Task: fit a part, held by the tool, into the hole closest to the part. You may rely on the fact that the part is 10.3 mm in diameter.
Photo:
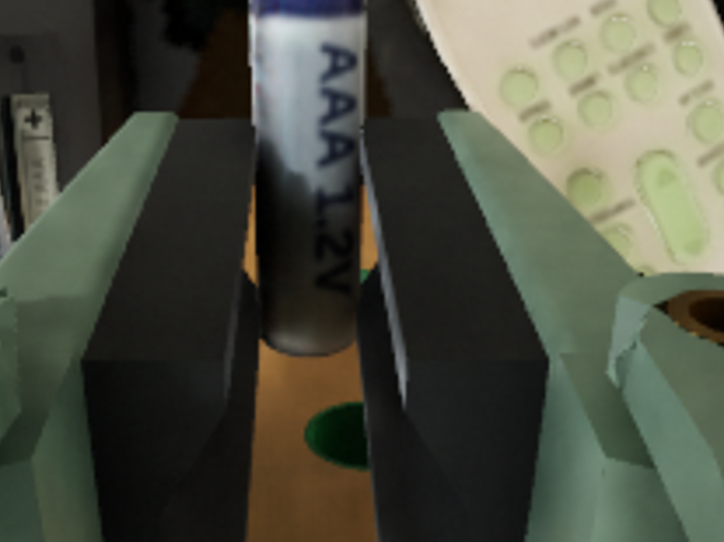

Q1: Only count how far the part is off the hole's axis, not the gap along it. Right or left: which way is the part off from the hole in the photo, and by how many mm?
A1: Left, 6.7 mm
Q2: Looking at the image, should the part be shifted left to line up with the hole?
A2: No
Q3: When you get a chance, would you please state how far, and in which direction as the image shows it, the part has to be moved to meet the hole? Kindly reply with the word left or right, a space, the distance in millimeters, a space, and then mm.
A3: right 6.7 mm
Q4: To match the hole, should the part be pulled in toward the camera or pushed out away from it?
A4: Pushed out
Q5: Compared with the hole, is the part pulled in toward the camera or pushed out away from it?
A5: Pulled in
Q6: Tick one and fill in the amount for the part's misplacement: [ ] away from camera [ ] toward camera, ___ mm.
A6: Toward camera, 2.6 mm
